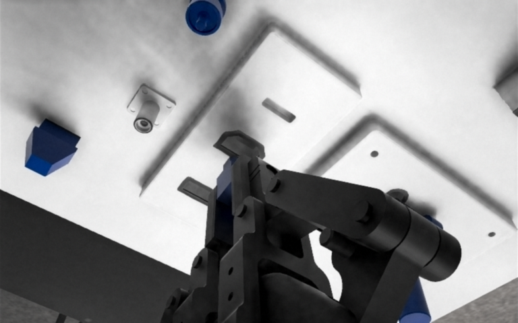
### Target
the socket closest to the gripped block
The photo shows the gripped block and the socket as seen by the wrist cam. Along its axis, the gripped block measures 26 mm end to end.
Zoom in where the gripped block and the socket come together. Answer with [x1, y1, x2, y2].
[200, 120, 300, 220]
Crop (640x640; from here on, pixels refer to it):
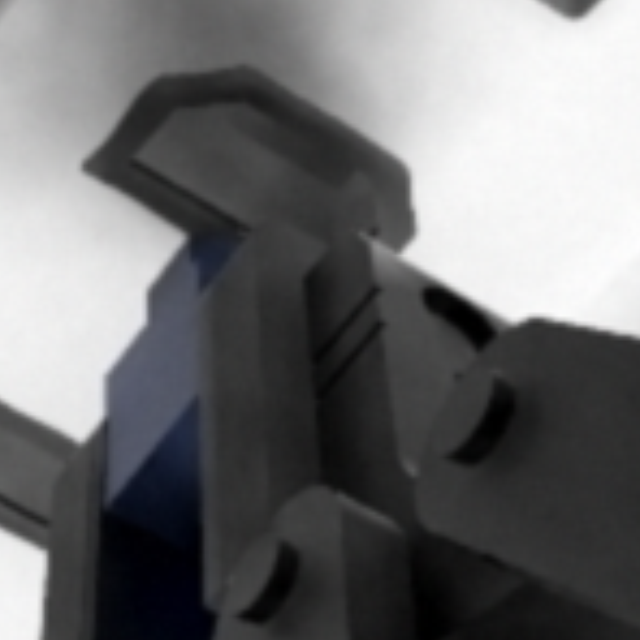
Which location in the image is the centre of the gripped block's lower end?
[267, 303]
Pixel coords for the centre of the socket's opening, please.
[269, 184]
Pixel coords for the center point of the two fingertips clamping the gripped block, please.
[283, 463]
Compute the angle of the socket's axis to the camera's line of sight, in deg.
38°
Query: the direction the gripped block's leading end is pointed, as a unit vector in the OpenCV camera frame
[-0.07, -0.54, 0.84]
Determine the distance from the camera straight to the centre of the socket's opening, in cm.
20.7 cm
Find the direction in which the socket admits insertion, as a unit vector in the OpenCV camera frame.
[0.04, -0.63, 0.78]
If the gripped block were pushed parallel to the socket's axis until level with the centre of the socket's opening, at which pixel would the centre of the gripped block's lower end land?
[272, 260]
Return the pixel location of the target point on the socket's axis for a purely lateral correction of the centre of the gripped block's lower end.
[264, 226]
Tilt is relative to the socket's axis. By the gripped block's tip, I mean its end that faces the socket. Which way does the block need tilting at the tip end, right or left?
Right
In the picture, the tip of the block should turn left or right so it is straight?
right
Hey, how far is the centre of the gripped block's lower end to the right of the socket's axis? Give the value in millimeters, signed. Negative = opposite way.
0.8
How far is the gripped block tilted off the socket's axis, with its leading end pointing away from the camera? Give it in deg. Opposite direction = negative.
7
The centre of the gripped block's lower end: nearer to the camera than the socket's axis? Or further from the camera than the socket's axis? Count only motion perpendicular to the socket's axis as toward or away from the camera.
further
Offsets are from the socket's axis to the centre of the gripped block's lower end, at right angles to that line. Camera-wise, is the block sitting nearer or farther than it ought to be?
farther
